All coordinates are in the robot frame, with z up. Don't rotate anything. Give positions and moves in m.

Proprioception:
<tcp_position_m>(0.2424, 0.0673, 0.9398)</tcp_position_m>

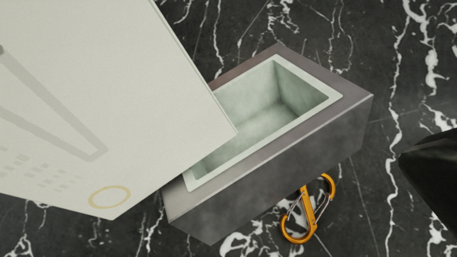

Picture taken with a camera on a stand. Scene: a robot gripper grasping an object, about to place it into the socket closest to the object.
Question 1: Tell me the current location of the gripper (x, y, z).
(0.2424, 0.0673, 0.9398)
